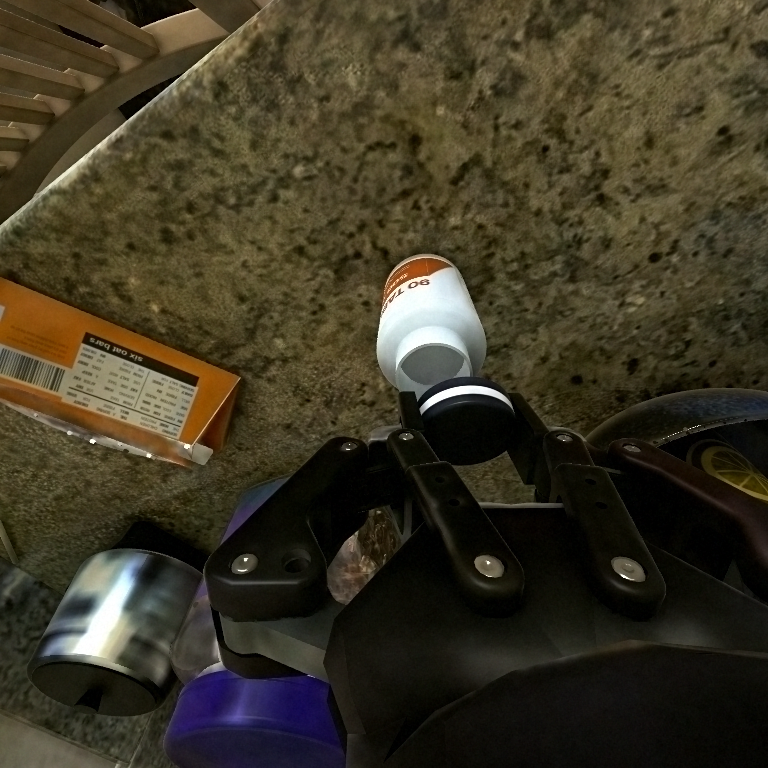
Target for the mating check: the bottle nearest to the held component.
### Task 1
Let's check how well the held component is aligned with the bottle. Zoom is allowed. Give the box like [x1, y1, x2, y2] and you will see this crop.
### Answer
[330, 300, 550, 520]
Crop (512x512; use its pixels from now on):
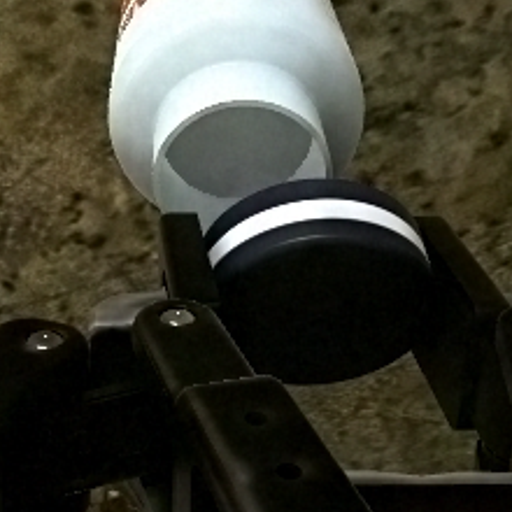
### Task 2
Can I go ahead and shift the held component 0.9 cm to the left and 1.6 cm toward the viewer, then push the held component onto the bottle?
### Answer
Not yet. Tilt the held component's tail end 12.1° toward the viewer, pivoting on its leading end. Then make that move, and guide it straight on.
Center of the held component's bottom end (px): [307, 257]
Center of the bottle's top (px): [241, 180]
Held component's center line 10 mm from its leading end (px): [315, 300]
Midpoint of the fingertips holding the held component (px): [298, 261]
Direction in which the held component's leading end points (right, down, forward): [0.00, -0.69, 0.72]
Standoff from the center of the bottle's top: 0.4 cm
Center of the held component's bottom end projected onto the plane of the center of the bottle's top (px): [304, 244]
